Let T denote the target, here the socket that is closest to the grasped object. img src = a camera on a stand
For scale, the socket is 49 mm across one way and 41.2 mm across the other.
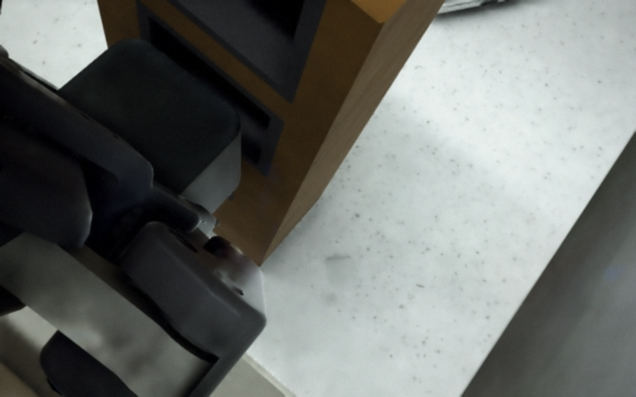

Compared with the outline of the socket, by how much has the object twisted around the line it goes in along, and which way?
Anticlockwise, 5°.
